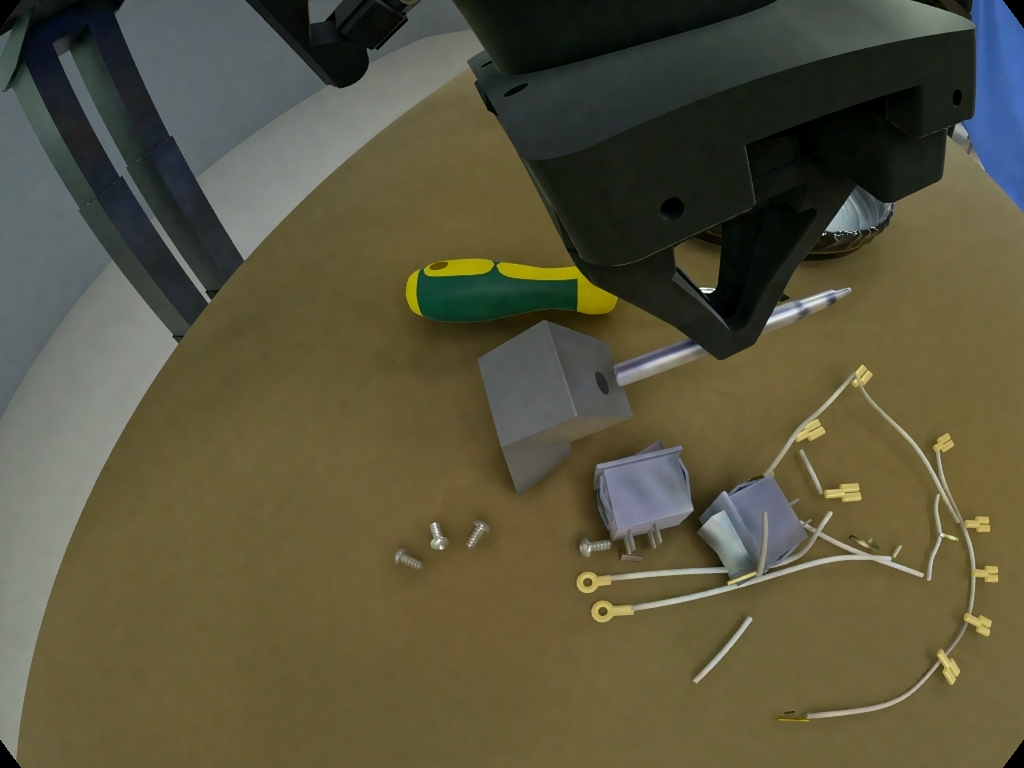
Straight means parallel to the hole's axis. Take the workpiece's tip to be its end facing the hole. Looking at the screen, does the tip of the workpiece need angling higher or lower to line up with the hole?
Lower
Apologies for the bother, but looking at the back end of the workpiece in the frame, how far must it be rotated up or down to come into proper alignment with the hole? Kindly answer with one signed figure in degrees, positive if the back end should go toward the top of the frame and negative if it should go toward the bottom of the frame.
+5°
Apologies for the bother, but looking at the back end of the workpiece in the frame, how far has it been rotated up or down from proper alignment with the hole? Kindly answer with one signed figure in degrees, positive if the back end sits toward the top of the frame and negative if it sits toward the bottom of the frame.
-5°
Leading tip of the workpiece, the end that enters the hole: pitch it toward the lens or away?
Away
